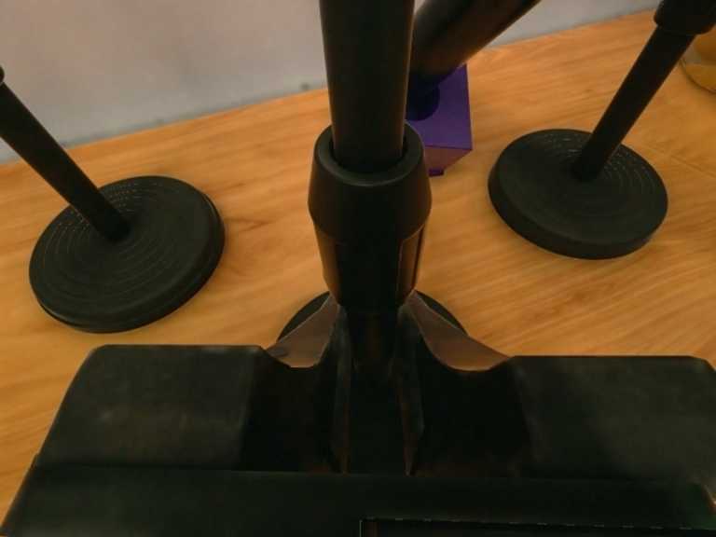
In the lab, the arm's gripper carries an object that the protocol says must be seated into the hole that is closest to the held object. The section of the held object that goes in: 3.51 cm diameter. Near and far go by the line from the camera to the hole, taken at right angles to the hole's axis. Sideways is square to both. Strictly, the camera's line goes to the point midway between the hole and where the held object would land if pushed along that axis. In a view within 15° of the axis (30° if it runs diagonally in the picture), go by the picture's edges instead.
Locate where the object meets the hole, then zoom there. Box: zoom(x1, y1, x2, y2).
zoom(310, 0, 490, 180)
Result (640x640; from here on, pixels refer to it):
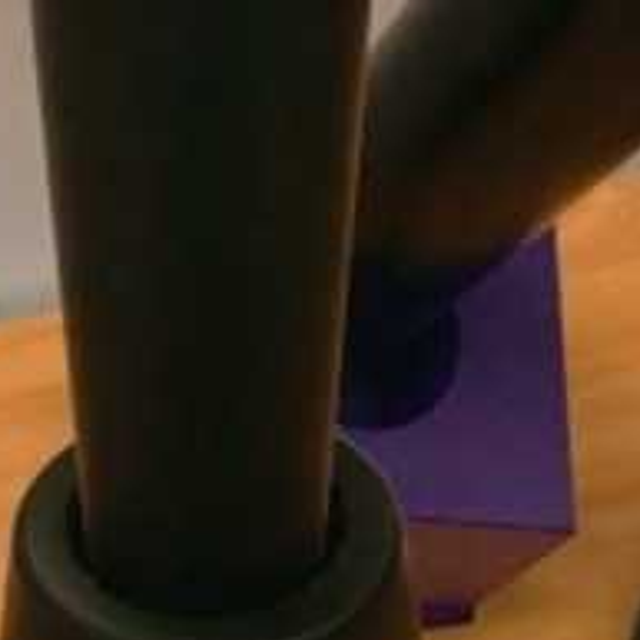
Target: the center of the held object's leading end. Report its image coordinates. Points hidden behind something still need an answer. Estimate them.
(357, 242)
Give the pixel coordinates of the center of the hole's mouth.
(358, 321)
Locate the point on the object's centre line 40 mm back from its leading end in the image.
(503, 92)
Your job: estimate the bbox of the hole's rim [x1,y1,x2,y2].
[252, 214, 460, 429]
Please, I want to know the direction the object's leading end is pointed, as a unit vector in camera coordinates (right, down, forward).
[-0.36, -0.01, 0.93]
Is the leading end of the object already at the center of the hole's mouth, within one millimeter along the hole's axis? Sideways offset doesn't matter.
No
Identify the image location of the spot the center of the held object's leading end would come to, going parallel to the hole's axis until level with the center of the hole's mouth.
(337, 273)
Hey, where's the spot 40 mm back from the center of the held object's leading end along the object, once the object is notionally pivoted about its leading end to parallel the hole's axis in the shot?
(478, 59)
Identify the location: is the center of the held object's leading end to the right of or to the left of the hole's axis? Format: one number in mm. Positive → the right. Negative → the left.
-8
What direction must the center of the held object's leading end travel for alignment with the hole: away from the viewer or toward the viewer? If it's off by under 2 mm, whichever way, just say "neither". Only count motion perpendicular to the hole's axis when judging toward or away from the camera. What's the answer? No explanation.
Toward
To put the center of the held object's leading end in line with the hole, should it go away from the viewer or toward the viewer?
Toward
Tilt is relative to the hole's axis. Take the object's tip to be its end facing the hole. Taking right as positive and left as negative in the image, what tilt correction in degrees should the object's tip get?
7.5°
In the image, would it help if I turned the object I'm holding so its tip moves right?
Yes
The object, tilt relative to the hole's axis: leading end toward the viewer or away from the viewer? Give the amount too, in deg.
Away, 1.5°
